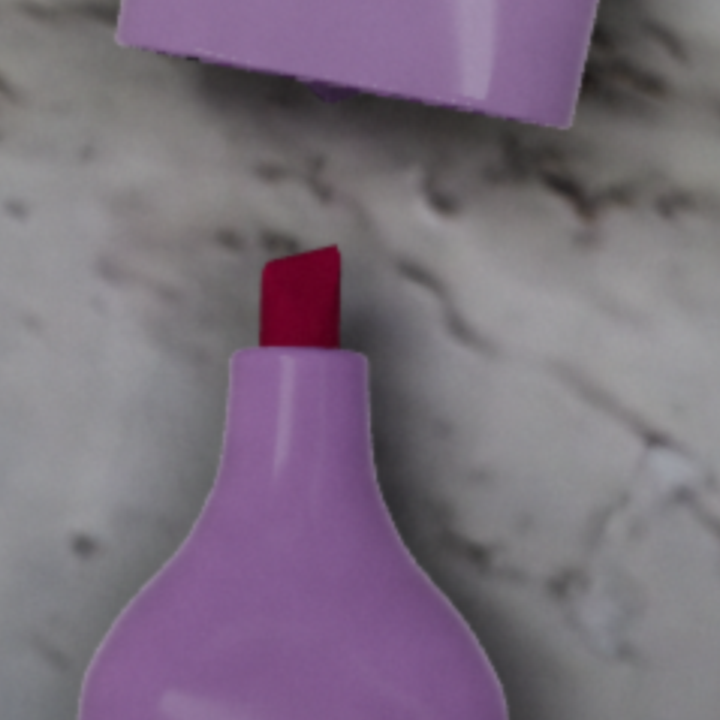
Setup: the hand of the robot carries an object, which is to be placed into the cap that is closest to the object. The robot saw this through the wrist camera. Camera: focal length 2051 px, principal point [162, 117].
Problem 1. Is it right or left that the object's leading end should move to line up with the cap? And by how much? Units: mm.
right, 0.5 mm
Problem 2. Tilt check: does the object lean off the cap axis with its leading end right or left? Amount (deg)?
left, 10°
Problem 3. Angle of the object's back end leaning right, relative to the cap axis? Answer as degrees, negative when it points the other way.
10
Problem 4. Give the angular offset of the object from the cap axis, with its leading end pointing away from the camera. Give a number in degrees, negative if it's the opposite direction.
12
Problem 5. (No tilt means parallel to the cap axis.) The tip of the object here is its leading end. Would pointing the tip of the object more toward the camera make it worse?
No
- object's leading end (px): [301, 243]
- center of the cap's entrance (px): [341, 86]
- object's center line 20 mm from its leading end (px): [294, 632]
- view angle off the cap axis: 90°
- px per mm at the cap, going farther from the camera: 0.1
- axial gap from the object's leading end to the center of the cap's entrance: 8.6 mm
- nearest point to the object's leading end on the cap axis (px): [310, 248]
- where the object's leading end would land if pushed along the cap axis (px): [332, 84]
